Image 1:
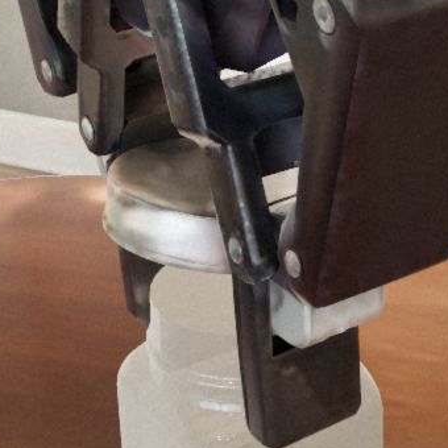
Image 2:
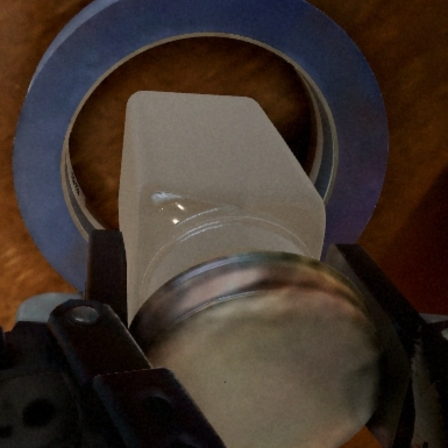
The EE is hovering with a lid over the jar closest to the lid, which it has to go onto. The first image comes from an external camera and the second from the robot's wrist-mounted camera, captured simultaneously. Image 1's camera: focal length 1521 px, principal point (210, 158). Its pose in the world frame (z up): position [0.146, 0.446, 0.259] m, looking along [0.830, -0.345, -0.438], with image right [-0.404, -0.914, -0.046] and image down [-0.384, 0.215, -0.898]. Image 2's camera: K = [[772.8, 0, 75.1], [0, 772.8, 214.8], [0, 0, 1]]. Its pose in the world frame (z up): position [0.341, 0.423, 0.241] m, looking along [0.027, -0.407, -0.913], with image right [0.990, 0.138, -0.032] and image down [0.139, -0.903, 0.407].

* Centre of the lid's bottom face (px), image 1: (222, 227)
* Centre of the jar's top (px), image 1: (242, 284)
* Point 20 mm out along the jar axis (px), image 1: (238, 194)
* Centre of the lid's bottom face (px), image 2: (246, 350)
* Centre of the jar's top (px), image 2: (238, 328)
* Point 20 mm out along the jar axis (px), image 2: (256, 388)
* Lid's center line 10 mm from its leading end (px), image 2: (257, 390)
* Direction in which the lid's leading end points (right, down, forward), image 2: [0.00, -0.54, 0.84]
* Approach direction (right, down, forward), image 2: [0.03, -0.41, 0.91]
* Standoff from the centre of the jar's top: 15.0 mm
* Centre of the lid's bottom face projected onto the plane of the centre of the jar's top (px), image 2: (233, 307)
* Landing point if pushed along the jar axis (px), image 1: (225, 295)
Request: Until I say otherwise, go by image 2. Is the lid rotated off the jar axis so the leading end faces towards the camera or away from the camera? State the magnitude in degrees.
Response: Towards, 9°
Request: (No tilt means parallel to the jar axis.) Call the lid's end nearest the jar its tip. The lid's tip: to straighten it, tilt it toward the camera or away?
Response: Away, by 9°.
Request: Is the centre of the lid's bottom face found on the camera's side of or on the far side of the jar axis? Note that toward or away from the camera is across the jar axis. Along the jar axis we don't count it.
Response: Camera's side
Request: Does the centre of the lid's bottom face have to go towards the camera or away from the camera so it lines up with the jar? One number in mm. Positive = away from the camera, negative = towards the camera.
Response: 4.9
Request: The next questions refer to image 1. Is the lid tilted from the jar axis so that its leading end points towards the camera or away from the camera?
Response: Towards
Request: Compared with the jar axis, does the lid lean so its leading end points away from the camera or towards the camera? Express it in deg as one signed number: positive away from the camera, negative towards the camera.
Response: -6
